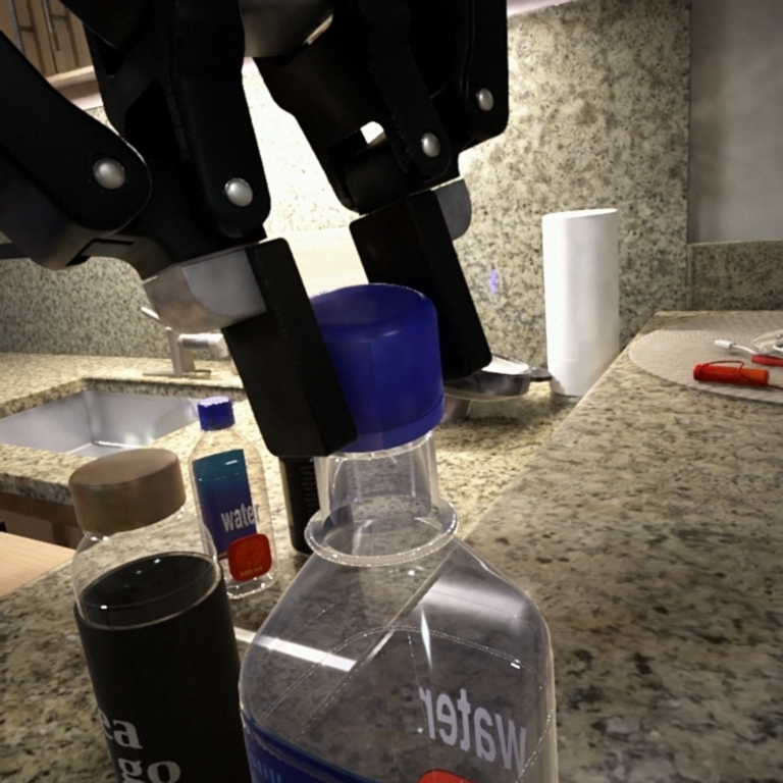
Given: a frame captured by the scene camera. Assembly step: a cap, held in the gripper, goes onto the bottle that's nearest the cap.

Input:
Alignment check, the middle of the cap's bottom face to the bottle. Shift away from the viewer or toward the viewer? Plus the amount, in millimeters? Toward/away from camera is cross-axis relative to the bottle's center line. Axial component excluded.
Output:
0 mm
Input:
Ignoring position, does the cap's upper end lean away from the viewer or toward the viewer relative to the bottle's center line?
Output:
Toward
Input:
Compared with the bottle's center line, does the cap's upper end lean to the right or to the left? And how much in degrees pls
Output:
1° left
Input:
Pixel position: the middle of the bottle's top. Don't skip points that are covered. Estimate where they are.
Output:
(373,438)
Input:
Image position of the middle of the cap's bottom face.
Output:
(369,413)
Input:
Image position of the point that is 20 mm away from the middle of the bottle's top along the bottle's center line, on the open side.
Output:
(362,343)
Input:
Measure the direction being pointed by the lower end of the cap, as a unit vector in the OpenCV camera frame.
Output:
[0.10, 0.89, 0.44]
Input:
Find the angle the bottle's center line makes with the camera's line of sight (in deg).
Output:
71
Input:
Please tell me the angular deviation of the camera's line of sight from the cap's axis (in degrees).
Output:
62
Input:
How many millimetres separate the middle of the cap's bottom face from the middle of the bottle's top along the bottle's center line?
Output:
5 mm
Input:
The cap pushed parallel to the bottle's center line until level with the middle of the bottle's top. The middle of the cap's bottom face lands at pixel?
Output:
(372,438)
